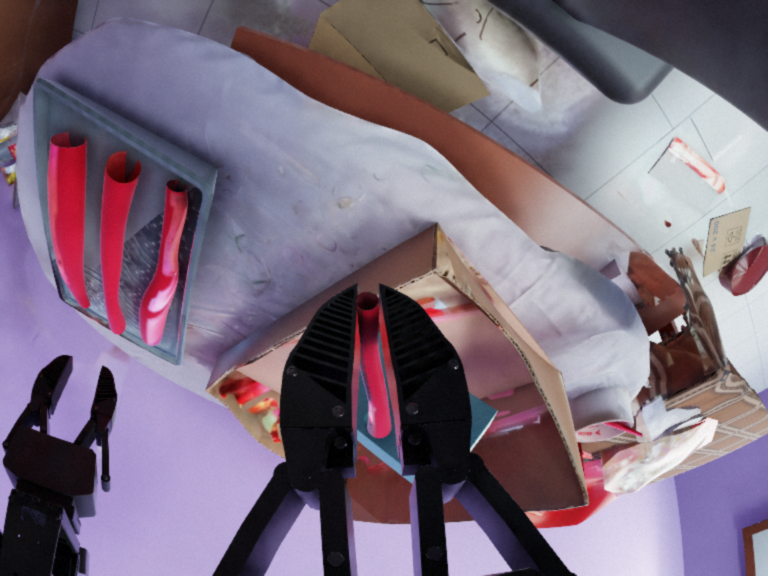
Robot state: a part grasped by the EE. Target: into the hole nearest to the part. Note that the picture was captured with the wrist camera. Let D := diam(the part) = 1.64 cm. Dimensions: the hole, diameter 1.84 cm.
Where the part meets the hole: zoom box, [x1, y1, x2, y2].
[330, 370, 430, 470]
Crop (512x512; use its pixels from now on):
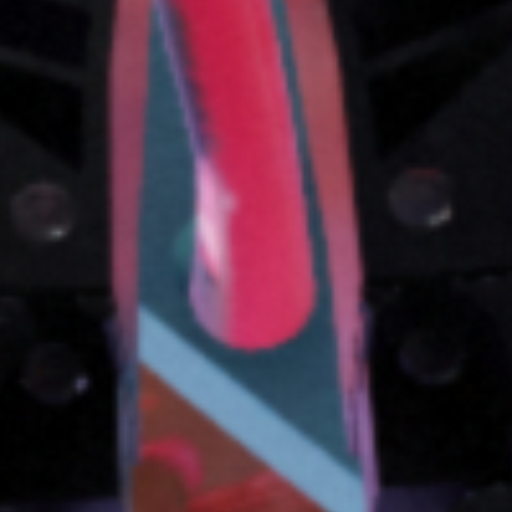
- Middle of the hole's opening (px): (237, 260)
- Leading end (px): (252, 293)
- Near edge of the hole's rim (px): (245, 320)
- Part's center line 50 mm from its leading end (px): (234, 135)
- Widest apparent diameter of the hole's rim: 130 px
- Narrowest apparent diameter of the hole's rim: 117 px
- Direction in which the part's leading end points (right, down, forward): [0.03, 0.67, 0.74]
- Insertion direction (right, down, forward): [0.04, 0.67, 0.74]
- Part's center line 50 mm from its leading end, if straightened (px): (230, 133)
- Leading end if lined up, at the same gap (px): (232, 230)
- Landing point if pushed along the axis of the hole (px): (256, 320)
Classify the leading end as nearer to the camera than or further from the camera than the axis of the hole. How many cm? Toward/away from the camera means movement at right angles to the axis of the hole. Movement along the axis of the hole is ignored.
Nearer, 0.9 cm
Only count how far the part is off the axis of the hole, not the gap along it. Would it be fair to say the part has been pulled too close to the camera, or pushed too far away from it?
pulled
